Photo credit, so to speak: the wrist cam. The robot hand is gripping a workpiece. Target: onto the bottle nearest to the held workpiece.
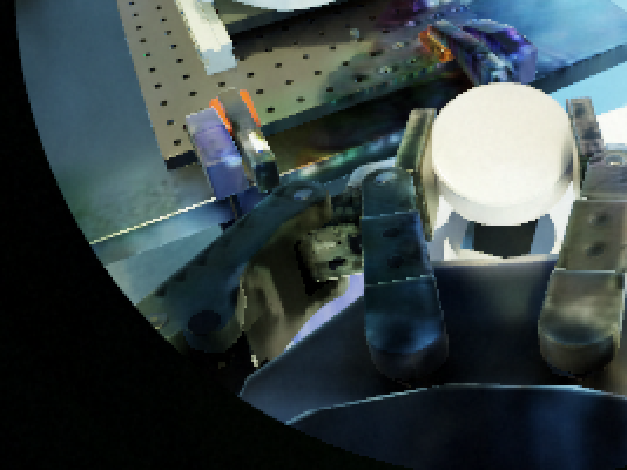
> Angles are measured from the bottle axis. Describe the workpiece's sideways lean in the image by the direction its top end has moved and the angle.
Left, 7°
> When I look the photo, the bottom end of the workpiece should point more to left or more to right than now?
left
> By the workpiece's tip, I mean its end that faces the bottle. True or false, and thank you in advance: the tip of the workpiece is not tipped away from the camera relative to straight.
False
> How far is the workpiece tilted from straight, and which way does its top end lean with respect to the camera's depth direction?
15 degrees, top end toward the camera
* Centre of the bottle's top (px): [501, 230]
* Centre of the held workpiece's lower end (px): [503, 163]
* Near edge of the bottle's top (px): [495, 275]
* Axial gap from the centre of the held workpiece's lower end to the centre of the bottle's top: 29.8 mm
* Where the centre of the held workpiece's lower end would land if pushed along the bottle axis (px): [495, 230]
